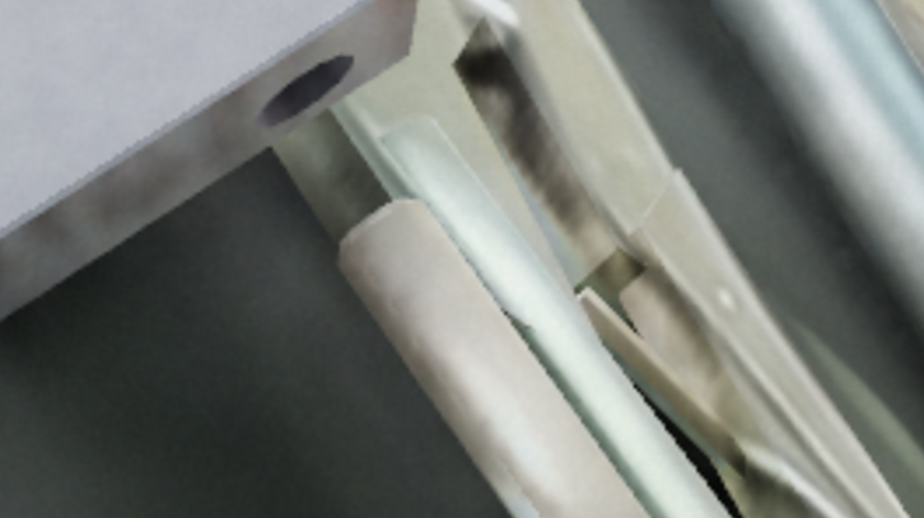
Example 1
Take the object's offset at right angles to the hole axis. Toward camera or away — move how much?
7.5 mm toward the camera.

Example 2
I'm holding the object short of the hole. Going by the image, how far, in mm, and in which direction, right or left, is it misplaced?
2.0 mm, left

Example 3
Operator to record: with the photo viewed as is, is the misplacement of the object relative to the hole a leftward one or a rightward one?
Leftward

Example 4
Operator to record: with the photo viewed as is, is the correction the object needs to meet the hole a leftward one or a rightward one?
Rightward
